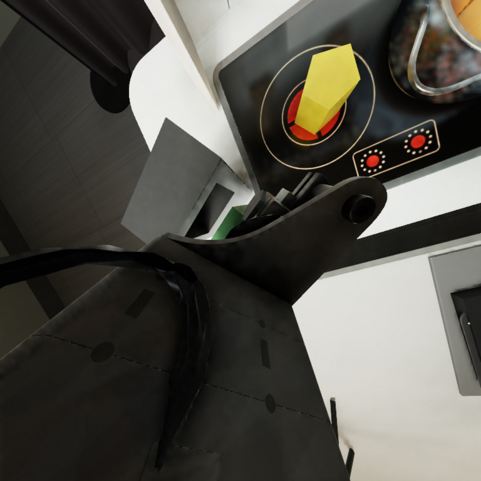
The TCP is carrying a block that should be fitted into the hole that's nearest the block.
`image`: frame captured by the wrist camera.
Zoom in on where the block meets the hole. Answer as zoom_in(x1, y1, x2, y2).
zoom_in(160, 160, 290, 290)
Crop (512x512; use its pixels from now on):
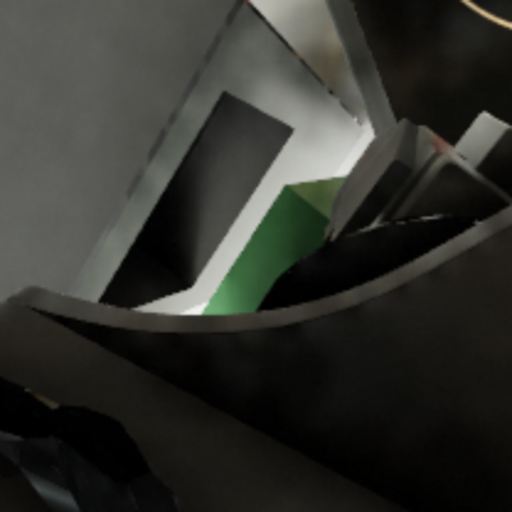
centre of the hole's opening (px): (203, 214)
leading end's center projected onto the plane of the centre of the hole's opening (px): (207, 220)
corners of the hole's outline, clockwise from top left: (223, 90), (295, 128), (192, 288), (82, 326)
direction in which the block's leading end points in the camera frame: [-0.78, -0.63, 0.06]

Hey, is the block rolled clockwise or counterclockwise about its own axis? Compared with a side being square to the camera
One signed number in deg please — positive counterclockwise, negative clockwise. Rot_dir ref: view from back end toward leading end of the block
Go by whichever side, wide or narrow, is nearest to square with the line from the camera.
22

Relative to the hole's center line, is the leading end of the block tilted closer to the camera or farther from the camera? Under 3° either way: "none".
none
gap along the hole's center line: 13.2 mm

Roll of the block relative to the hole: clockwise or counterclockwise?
counterclockwise

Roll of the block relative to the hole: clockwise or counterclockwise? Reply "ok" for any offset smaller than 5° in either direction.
counterclockwise

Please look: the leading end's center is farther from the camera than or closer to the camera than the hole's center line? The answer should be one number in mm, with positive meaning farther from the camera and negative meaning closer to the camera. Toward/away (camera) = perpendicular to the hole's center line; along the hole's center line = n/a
3.8

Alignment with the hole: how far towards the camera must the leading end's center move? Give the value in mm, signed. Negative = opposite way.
3.8
